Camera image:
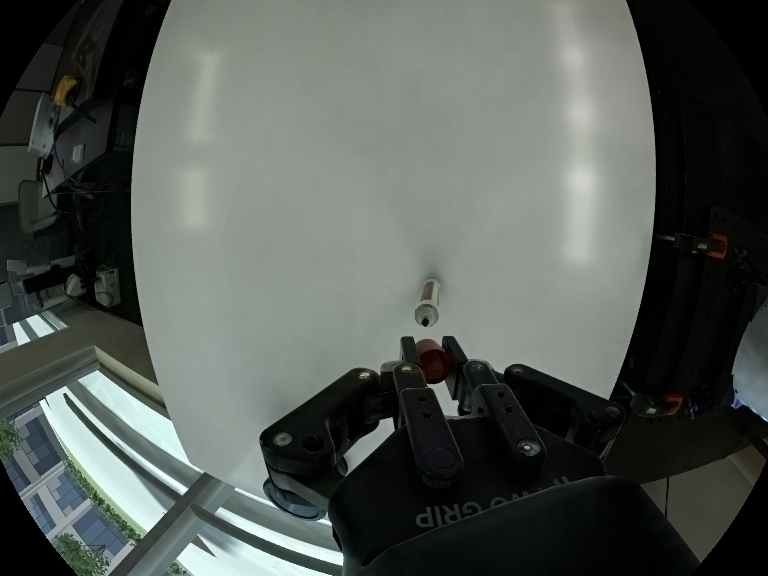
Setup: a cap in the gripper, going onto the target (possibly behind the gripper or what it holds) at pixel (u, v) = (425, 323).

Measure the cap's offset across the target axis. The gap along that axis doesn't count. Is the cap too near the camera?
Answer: No

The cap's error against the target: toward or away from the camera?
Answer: Away

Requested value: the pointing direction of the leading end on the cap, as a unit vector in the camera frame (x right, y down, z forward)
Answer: [-0.01, -0.07, 1.00]

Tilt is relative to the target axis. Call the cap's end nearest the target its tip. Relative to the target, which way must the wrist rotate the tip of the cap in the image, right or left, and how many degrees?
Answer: Right, 11 degrees

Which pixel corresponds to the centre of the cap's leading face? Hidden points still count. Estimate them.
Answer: [426, 353]

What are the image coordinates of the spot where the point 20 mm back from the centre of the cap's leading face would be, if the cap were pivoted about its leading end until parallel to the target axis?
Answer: [423, 369]

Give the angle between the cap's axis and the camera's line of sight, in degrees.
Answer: 19

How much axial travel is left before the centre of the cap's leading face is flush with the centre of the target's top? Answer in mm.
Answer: 21.6 mm

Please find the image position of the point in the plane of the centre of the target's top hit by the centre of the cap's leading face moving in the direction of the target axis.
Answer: [428, 339]

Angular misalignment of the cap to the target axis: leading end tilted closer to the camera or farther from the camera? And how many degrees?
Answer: 11 degrees farther

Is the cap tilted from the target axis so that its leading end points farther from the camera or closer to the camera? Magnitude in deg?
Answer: 11 degrees farther
